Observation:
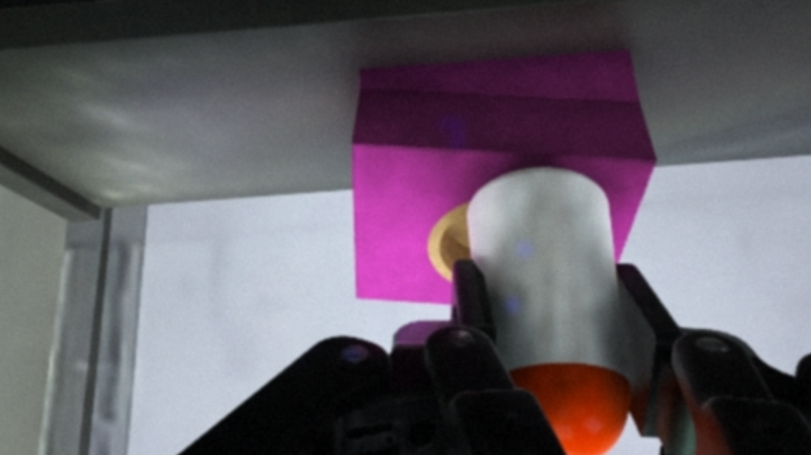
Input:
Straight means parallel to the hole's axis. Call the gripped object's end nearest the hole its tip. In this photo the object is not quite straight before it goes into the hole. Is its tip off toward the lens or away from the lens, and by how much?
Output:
Toward the lens, 9°
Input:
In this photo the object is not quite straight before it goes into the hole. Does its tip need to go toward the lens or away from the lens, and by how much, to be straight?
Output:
Away from the lens, 9°
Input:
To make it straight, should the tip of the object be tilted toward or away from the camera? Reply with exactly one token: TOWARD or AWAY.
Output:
AWAY
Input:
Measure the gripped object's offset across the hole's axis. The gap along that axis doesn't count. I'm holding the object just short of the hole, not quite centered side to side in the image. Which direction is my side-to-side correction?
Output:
Leftward.
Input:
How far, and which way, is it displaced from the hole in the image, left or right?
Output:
8.6 mm right
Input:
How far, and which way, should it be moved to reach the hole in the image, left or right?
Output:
8.6 mm left
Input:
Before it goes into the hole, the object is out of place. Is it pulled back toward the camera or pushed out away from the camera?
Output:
Pulled back
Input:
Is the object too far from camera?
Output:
No
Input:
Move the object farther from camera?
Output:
Yes
